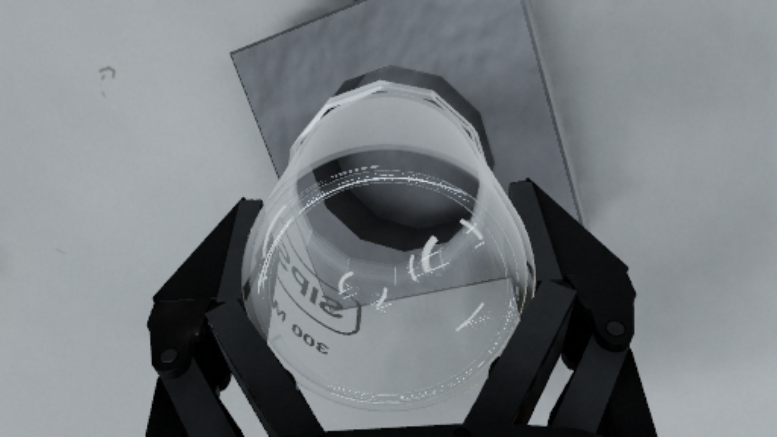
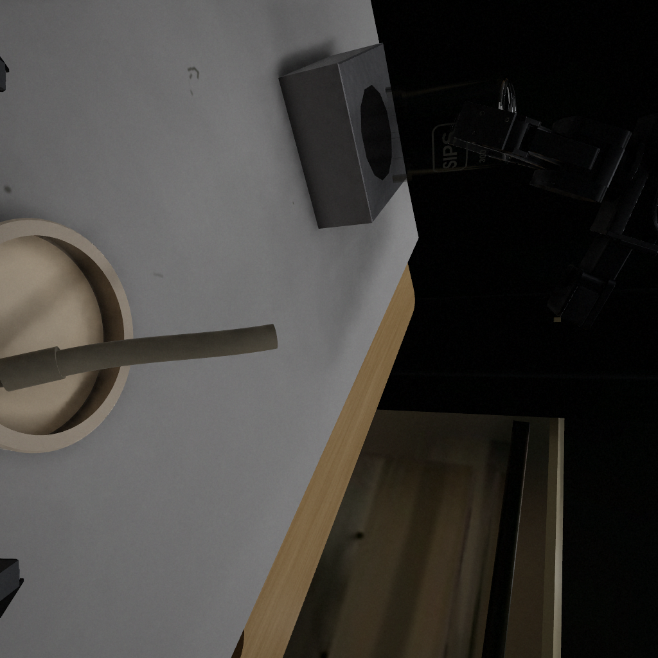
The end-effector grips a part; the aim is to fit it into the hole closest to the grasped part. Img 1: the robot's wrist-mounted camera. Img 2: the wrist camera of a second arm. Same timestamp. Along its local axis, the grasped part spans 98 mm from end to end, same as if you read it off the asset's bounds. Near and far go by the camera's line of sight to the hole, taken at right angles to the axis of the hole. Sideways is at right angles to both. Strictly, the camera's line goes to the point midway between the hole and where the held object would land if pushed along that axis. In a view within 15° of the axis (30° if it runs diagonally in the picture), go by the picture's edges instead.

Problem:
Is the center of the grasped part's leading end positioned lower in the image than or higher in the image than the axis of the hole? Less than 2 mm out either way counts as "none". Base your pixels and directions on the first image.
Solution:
Lower
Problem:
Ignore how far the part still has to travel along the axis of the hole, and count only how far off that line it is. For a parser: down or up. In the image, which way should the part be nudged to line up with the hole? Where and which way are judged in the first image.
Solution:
up
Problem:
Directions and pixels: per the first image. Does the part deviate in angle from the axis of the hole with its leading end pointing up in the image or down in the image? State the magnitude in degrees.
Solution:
Up, 0.4 degrees
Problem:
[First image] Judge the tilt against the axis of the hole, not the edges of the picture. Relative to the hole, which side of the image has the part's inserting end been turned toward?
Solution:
Left
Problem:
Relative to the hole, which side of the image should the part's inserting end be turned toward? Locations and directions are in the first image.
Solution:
Right
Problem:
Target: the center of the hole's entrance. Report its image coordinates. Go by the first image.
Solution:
(397,163)
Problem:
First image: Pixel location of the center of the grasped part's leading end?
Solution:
(388,179)
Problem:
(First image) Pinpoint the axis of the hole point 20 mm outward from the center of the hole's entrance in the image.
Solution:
(384,176)
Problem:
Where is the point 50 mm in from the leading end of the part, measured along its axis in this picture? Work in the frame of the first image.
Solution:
(388,225)
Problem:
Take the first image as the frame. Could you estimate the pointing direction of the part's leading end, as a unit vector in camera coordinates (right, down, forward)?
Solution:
[0.00, -0.35, 0.94]
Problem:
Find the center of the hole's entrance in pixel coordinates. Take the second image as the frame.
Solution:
(377,133)
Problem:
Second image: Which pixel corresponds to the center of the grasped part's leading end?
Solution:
(389,136)
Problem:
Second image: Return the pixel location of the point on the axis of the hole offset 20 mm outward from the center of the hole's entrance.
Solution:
(399,129)
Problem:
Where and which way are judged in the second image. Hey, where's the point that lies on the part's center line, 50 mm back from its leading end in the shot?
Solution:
(449,128)
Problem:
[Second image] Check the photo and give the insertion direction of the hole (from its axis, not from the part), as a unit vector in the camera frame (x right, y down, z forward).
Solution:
[-0.90, 0.02, 0.43]
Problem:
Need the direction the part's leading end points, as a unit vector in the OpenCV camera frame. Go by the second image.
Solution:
[-0.98, 0.07, 0.16]
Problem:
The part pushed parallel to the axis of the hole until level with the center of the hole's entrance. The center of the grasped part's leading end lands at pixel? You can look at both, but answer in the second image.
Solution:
(377,138)
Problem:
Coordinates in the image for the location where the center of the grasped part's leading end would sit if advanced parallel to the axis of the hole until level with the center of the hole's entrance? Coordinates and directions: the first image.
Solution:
(395,172)
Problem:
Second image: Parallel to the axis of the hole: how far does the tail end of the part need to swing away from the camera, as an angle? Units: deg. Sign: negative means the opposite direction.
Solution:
-15.8
